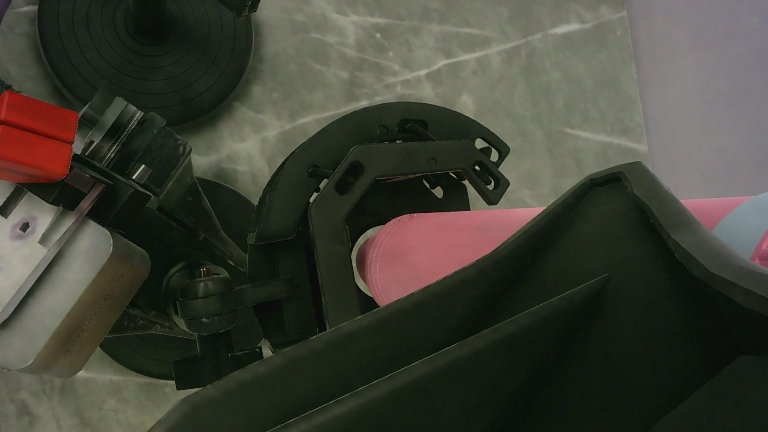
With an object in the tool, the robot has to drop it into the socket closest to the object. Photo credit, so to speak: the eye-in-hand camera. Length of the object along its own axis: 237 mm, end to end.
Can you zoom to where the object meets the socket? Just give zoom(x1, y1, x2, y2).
zoom(210, 160, 460, 410)
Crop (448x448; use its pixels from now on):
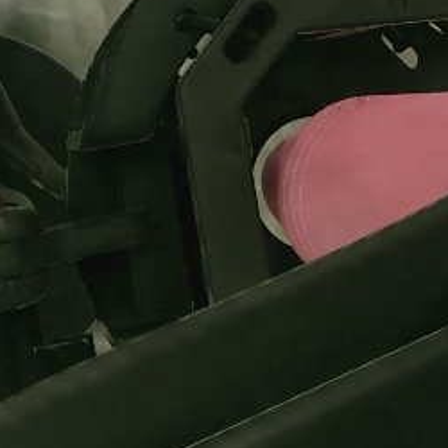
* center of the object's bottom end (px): [299, 179]
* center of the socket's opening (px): [320, 183]
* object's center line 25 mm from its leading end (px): [343, 187]
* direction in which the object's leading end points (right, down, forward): [-0.32, 0.00, 0.95]
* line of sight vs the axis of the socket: 18°
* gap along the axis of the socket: 8.6 mm
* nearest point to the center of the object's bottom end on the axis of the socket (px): [334, 185]
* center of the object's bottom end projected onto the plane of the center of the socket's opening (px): [286, 178]
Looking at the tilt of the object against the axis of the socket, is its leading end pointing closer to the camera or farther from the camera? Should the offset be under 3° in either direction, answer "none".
none
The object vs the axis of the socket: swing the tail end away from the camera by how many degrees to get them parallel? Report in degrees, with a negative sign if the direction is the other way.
-1
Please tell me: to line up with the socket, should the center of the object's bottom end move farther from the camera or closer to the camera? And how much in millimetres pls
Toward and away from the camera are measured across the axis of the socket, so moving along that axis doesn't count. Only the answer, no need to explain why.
7.3 mm farther
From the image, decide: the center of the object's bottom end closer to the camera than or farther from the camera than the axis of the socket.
closer
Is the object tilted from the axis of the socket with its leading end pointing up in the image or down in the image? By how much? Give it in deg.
1° up
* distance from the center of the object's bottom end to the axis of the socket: 7.3 mm
